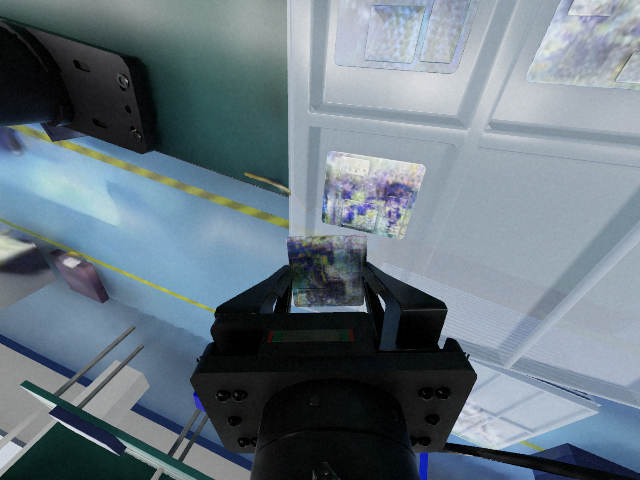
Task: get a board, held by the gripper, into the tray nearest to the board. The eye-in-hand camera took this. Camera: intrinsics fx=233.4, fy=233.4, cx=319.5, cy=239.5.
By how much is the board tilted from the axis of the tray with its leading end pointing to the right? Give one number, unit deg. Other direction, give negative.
-14.5

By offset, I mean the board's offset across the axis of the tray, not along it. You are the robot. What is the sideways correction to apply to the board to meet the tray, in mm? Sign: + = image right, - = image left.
+15 mm

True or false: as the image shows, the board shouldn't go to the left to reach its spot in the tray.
True

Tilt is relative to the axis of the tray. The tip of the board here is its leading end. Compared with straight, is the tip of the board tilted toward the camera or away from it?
The tip is tilted 9.0° away from the camera.

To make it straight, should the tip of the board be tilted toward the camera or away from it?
The tip should be tilted 9.0° toward the camera.

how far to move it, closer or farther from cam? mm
closer, 17 mm

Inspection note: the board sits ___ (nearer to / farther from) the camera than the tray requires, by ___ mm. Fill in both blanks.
Farther from, 17 mm

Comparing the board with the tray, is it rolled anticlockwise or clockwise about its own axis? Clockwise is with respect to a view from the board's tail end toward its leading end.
anticlockwise

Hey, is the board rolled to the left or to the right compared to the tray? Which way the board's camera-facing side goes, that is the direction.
left

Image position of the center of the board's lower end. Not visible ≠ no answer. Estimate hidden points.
(327, 273)

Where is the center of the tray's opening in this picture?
(357, 251)

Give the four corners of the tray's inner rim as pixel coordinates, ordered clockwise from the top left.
(308, 124), (462, 144), (388, 333), (301, 307)

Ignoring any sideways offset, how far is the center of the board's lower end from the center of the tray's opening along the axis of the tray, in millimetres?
18 mm

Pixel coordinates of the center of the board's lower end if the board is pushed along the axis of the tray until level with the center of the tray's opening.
(333, 260)
